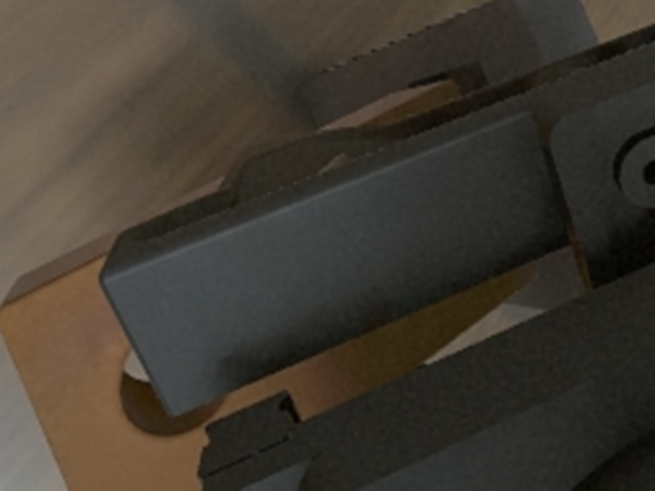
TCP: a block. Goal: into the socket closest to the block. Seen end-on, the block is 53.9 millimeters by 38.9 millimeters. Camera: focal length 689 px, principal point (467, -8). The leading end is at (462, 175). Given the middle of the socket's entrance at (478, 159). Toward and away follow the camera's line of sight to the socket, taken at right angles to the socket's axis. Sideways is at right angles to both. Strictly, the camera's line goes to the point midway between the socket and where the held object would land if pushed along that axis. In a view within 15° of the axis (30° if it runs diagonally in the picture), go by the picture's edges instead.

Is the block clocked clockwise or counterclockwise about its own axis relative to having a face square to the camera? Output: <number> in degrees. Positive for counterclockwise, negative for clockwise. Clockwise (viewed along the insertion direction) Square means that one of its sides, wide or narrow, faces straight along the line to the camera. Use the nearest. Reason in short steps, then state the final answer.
Across its leading end, its midline runs from (422, 85) to (501, 265)
Square to the camera, that would run from (414, 90) to (513, 266)
So it's rolled about 14° clockwise
Answer: -14

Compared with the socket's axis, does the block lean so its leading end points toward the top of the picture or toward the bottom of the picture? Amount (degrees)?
down, 3°

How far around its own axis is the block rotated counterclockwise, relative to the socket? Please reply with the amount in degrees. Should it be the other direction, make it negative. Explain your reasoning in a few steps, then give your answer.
Across its leading end, its midline runs from (422, 85) to (501, 265)
Matched to the socket, that would run from (422, 85) to (501, 265)
So it's rolled about 0°
Answer: 0

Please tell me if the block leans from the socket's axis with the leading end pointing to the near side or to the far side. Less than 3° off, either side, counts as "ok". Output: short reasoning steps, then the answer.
Leading end at (462, 175)
50 mm back along its center line: (294, 276)
If it were straight, that would be at (303, 281)
The difference has a component of 6.3 px to the far side
At about 1.25 px/mm, that's 6.3 / 1.25 = 5.0 mm
Its back end leans asin(5.0 / 50) = 6° that way, so its leading end points to the near side
Answer: near side

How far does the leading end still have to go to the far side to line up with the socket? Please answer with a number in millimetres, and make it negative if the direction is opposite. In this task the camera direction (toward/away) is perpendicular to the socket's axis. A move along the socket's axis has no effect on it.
3.7
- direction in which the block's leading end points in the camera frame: [0.79, -0.34, 0.52]
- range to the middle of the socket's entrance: 20.3 cm
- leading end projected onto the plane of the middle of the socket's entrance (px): (486, 158)
